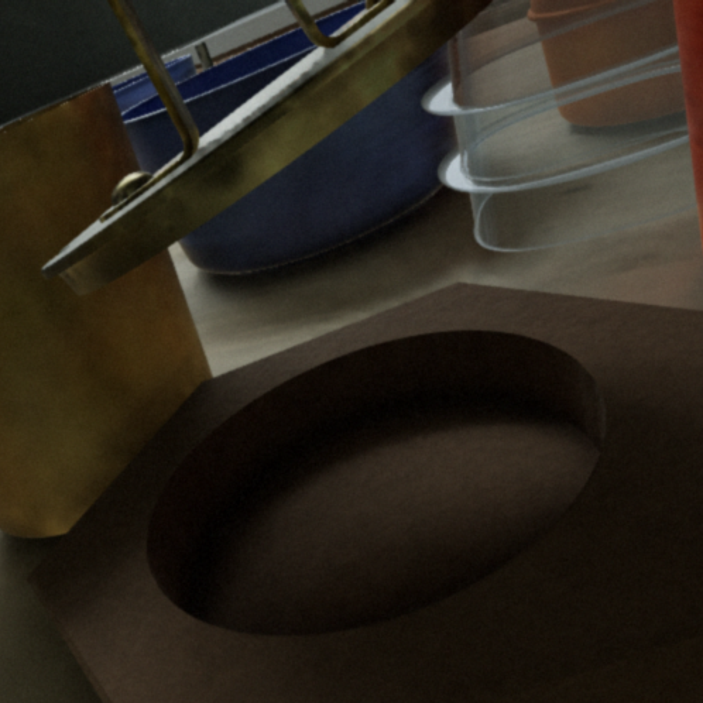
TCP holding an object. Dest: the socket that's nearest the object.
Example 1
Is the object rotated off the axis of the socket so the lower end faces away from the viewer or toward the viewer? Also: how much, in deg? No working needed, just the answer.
Toward, 5°
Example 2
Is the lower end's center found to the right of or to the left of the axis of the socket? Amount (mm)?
Right, 3.7 mm
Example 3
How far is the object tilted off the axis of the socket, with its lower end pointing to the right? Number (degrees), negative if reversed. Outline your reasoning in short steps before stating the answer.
Lower end at (280, 138)
10 mm back along its center line: (225, 44)
If it were straight, that would be at (243, 33)
The difference has a component of 20.1 px to the left
At about 9.83 px/mm, that's 20.1 / 9.83 = 2.0 mm
Its tail end leans asin(2.0 / 10) = 12° that way, so its lower end points to the right
Answer: 12
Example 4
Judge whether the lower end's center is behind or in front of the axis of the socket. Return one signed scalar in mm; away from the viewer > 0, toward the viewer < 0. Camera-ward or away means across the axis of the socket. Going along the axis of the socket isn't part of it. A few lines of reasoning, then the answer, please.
Lower end at (280, 138), socket at (361, 452)
Gap along the axis ≈ 34.3 mm
Pushed straight in, it lands at (372, 401)
Its miss has a component of 43.4 px away from the viewer
Scale that way ≈ 3.71 px/mm
Offset = 43.4 / 3.71 = 11.7 mm
Answer: 11.7
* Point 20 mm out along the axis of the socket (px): (305, 305)
